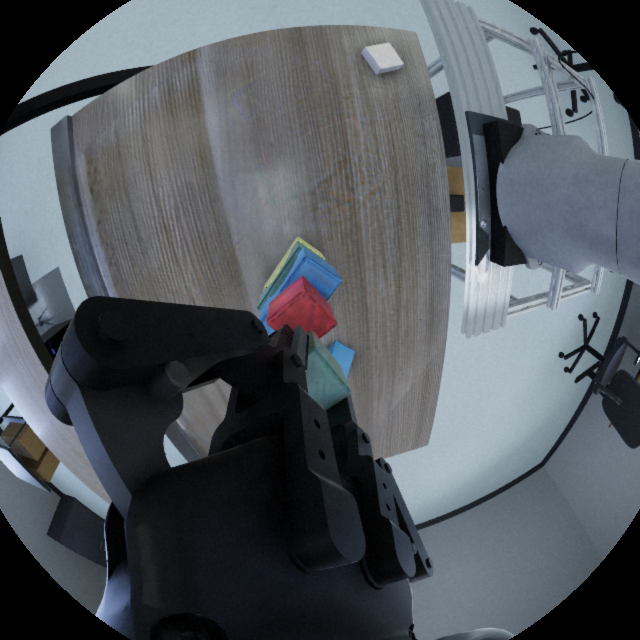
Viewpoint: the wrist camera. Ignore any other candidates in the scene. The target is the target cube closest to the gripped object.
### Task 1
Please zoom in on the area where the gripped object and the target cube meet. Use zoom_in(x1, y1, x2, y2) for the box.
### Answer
zoom_in(250, 240, 440, 430)
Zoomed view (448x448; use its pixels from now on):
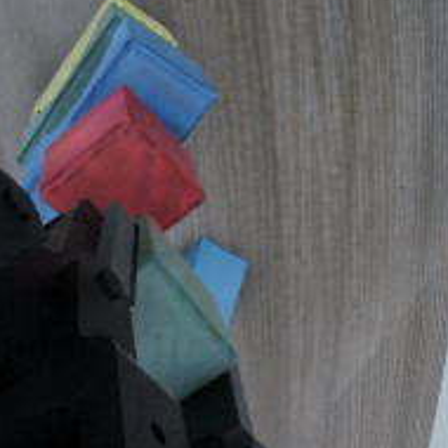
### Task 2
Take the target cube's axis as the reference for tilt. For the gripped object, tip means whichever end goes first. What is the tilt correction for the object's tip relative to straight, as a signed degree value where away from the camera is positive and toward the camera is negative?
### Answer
-11°
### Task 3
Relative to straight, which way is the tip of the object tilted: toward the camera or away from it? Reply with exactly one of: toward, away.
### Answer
away
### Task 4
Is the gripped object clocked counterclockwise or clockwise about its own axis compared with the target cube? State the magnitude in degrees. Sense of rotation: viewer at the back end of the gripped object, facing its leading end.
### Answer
5° clockwise
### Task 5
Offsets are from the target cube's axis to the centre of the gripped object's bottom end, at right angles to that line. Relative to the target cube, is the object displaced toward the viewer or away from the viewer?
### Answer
Away from the viewer
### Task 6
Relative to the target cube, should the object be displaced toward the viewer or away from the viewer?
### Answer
Toward the viewer
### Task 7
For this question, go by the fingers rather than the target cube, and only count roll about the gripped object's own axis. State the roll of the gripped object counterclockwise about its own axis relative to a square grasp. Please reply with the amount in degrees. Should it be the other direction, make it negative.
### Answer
-1
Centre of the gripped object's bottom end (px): [129, 293]
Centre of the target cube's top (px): [123, 199]
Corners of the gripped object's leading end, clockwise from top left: [39, 283], [146, 207], [217, 301], [115, 369]
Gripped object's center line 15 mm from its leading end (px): [133, 323]
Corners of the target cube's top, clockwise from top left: [36, 196], [130, 117], [208, 201], [116, 271]
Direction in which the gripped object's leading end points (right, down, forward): [-0.10, -0.26, 0.96]
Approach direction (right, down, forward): [-0.12, -0.44, 0.89]
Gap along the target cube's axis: 12.7 mm
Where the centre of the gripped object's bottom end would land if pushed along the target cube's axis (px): [126, 263]
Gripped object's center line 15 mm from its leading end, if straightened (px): [134, 334]
